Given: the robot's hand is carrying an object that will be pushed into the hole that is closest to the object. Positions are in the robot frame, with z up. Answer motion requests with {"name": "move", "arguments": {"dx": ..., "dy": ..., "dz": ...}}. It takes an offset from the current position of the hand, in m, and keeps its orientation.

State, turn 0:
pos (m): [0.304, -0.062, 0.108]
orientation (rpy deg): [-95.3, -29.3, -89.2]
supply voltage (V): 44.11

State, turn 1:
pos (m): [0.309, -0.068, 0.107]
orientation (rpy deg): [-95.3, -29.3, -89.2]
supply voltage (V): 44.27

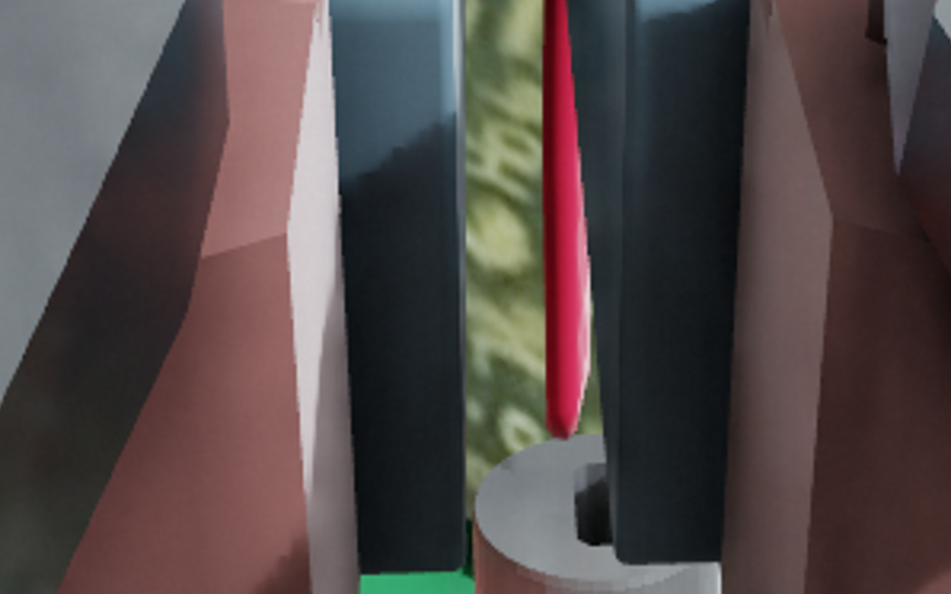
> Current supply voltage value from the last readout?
44.27 V
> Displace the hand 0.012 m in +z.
{"name": "move", "arguments": {"dx": 0.000, "dy": 0.000, "dz": 0.012}}
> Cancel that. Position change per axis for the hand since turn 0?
[0.005, -0.006, -0.001]
